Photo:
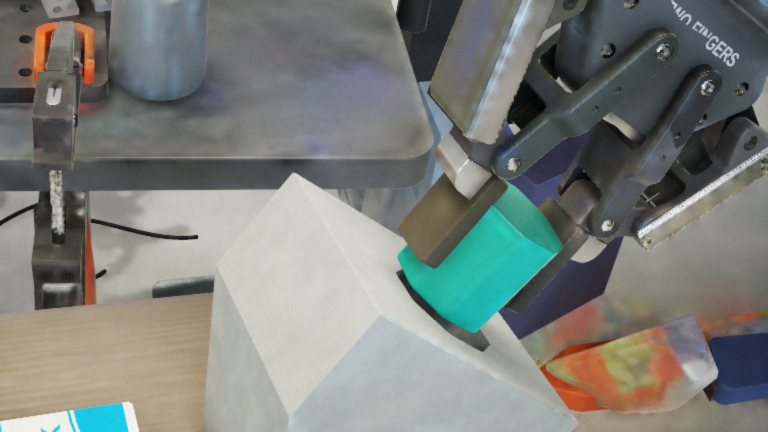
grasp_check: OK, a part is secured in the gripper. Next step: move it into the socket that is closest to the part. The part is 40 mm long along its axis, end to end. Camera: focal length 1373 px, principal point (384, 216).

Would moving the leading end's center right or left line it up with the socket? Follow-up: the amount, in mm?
5.0 mm right
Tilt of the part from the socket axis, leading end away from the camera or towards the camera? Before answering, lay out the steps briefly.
Leading end at (440, 290)
30 mm back along its center line: (500, 230)
If it were straight, that would be at (498, 225)
The difference has a component of 1.4 px towards the camera
At about 0.48 px/mm, that's 1.4 / 0.48 = 2.9 mm
Its tail end leans asin(2.9 / 30) = 6° that way, so its leading end points away from the camera
Answer: Away
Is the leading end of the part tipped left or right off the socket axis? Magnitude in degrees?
3° left
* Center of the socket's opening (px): (443, 308)
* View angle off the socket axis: 77°
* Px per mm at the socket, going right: 2.9
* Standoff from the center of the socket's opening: 3.8 mm
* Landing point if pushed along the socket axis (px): (433, 298)
